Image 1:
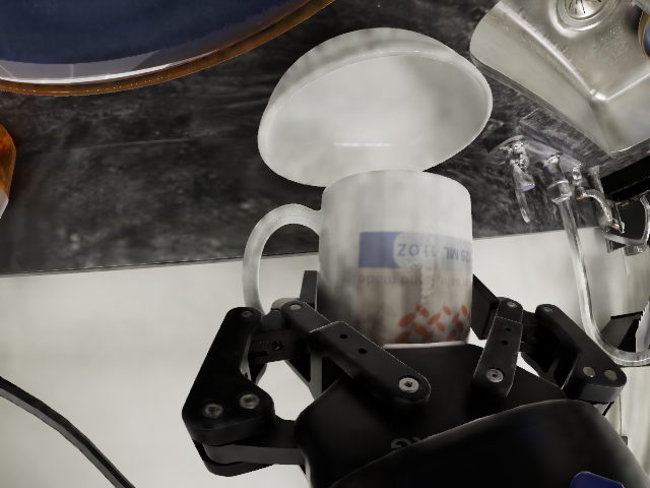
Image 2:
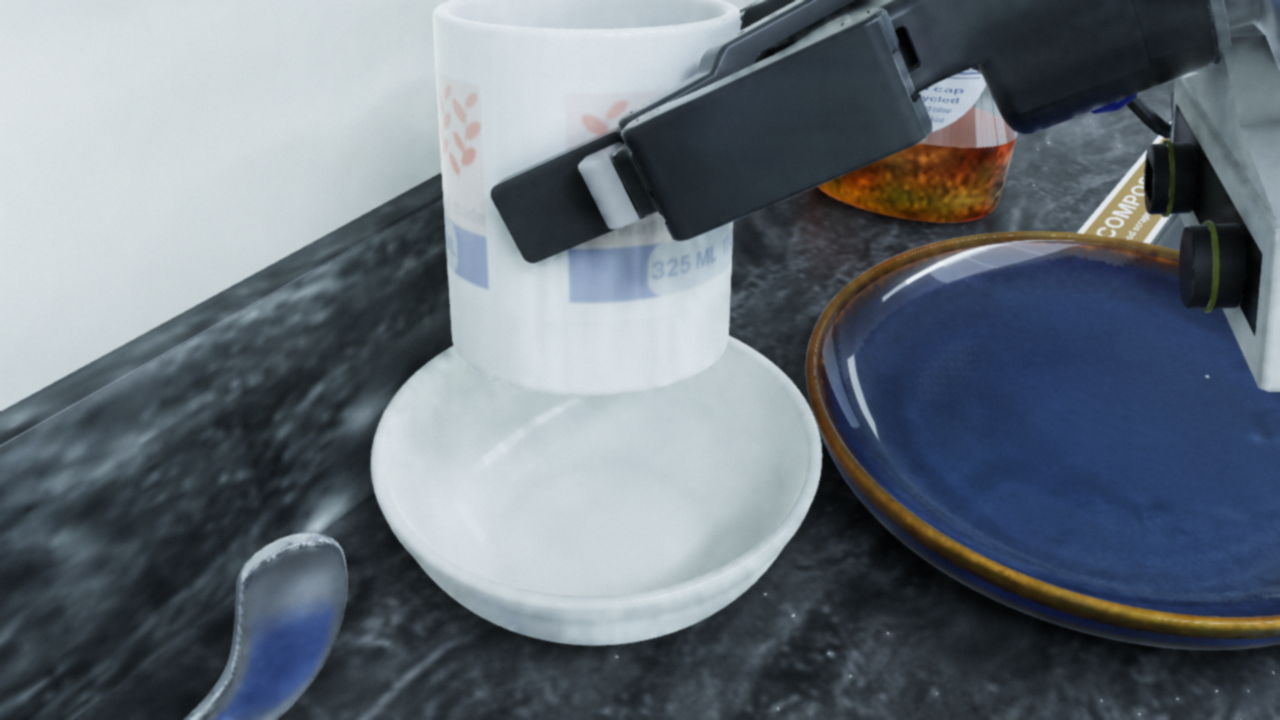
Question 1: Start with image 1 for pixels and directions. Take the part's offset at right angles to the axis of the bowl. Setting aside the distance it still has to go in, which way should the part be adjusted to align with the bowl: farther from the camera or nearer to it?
Nearer

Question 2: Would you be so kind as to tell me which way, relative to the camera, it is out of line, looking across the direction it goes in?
Away from the camera

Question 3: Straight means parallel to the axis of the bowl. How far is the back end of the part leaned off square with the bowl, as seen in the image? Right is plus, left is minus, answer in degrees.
-13°

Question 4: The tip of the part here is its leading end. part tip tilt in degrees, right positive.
13
